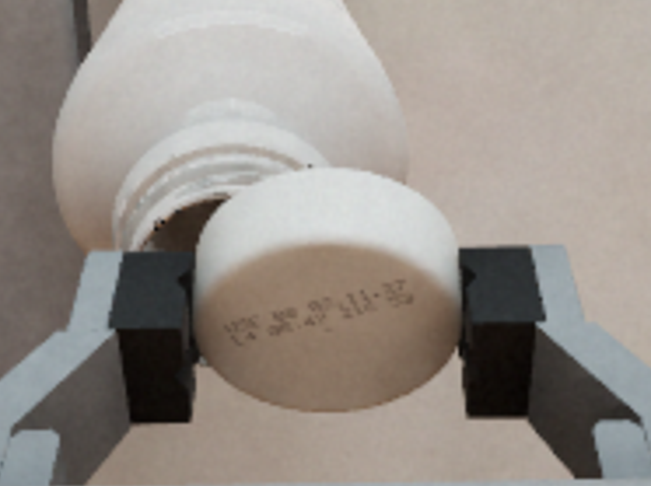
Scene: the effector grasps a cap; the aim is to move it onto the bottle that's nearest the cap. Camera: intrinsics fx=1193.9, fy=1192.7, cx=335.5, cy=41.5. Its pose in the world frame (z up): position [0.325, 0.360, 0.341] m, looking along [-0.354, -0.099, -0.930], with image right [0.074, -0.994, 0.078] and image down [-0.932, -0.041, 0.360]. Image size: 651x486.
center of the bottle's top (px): (232, 283)
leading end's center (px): (327, 263)
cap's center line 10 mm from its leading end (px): (327, 316)
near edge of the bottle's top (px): (224, 189)
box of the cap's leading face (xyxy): [196, 165, 457, 349]
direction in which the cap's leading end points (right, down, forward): [-0.01, -0.59, 0.81]
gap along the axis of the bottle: 9.9 mm
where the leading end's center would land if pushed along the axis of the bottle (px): (323, 229)
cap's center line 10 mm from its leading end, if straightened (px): (332, 302)
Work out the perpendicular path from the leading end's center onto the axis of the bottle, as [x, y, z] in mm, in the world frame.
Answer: [-10.0, 13.6, 0.0]
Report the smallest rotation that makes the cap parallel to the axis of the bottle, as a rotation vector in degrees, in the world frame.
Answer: [3, 15, 0]
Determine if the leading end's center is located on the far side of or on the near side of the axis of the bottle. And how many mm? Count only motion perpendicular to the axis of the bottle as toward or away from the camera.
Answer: 8.4 mm to the near side
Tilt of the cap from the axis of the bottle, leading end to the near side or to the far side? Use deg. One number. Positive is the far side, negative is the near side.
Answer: -14.7
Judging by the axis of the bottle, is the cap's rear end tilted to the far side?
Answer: yes
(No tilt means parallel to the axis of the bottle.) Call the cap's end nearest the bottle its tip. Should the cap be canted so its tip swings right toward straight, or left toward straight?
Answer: Left
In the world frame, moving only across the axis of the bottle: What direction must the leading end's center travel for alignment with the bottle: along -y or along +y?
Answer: +y
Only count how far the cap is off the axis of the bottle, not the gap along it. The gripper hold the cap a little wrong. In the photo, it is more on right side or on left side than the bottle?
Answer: Right side
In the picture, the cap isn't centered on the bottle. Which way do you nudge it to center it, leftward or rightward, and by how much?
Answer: Leftward, 14.6 mm
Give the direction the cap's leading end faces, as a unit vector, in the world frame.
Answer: [0.26, -0.05, -0.96]
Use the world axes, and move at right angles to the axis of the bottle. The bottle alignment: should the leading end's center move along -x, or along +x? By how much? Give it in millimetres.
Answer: 10.0 mm -x
